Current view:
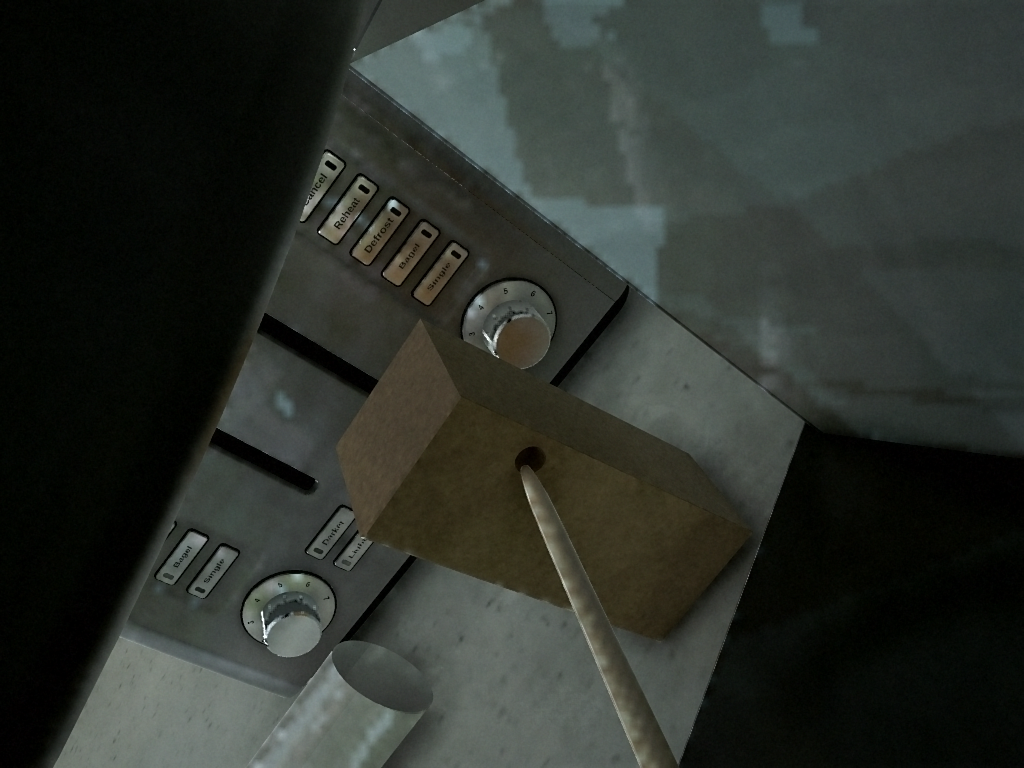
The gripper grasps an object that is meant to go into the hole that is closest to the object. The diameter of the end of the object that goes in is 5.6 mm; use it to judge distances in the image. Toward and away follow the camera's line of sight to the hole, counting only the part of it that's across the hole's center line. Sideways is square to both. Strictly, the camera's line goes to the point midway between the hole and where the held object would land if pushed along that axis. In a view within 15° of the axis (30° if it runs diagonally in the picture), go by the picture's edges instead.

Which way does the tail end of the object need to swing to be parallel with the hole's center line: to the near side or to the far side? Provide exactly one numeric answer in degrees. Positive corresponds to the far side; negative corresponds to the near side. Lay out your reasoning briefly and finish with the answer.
If it were straight, the object would be seen about 39° from end-on
It's seen about 36° from end-on
Its tail end leans 39 - 36 = 3° to the near side, so its leading end points to the far side
Final answer: 3
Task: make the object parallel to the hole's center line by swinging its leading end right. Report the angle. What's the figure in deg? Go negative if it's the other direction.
-3
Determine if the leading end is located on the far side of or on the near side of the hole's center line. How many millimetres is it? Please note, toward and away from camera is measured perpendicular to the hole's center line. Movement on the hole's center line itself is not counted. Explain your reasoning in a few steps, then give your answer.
Leading end at [524, 467], hole at [530, 460]
Gap along the axis ≈ 1.2 mm
Pushed straight in, it lands at [523, 465]
Its miss has a component of 0.7 px to the far side
Scale that way ≈ 2.97 px/mm
Offset = 0.7 / 2.97 = 0.2 mm
Final answer: 0.2 mm to the far side
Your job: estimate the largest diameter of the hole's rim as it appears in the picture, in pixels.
33
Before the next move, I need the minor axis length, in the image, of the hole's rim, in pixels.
25
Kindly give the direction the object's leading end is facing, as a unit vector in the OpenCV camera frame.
[-0.23, -0.46, 0.86]
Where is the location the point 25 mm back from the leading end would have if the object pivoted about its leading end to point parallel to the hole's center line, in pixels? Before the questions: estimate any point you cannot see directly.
[556, 525]
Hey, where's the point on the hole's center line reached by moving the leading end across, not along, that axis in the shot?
[531, 462]
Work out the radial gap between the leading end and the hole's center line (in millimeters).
2.3
